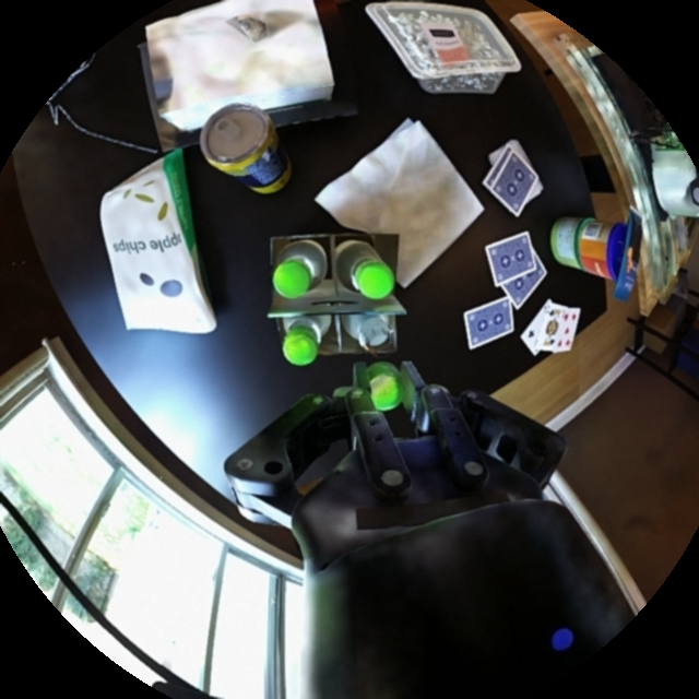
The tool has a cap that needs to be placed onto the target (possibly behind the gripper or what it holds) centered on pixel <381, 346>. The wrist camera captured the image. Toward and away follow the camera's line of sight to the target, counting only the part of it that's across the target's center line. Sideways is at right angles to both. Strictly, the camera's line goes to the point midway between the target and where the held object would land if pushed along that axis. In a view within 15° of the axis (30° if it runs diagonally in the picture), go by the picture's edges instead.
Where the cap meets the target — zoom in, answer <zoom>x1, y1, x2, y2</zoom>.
<zoom>330, 320, 440, 430</zoom>
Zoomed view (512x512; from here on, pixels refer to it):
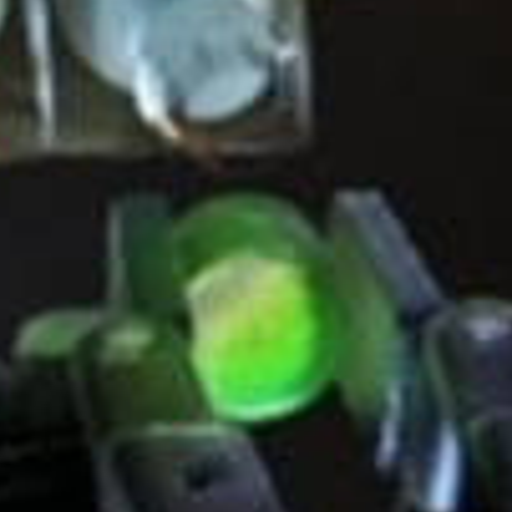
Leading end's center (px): [236, 278]
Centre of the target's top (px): [241, 122]
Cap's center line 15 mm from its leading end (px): [256, 330]
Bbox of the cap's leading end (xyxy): [145, 193, 325, 358]
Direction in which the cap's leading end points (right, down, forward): [-0.07, -0.34, 0.94]
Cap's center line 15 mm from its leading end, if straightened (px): [258, 337]
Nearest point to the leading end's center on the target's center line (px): [287, 214]
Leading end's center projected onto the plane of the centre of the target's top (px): [198, 179]
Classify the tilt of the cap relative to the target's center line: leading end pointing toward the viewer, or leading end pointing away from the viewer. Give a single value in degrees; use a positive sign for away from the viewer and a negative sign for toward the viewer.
4.2
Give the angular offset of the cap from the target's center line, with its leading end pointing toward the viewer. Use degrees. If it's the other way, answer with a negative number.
-4.2
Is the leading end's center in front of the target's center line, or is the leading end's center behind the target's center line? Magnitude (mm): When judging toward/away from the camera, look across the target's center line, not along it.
Behind, 6 mm
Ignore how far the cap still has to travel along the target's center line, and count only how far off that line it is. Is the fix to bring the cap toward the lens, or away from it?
Toward the lens, 6 mm.
